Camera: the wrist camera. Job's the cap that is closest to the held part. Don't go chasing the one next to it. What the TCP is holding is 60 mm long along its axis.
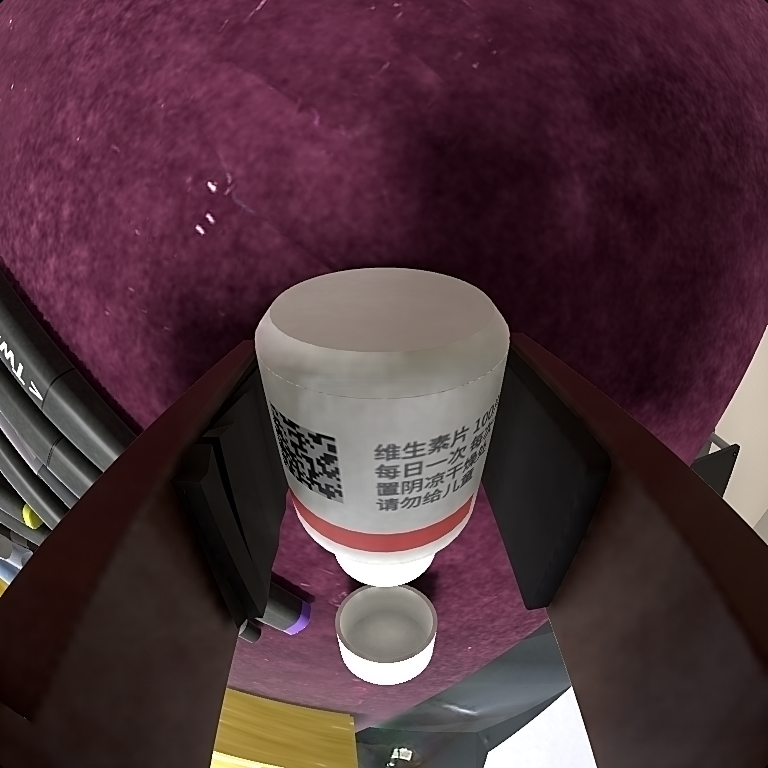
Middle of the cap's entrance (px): (386, 619)
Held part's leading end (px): (385, 541)
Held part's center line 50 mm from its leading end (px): (382, 359)
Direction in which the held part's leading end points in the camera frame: [0.01, 0.83, 0.56]
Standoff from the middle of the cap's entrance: 34 mm
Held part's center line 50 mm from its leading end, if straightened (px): (381, 335)
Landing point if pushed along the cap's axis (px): (386, 615)
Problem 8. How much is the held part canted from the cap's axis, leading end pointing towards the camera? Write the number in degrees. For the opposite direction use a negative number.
-12
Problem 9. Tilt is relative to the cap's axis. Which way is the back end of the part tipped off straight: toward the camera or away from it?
The back end is tipped toward the camera.
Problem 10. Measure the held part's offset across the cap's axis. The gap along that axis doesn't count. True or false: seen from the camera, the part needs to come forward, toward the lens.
True
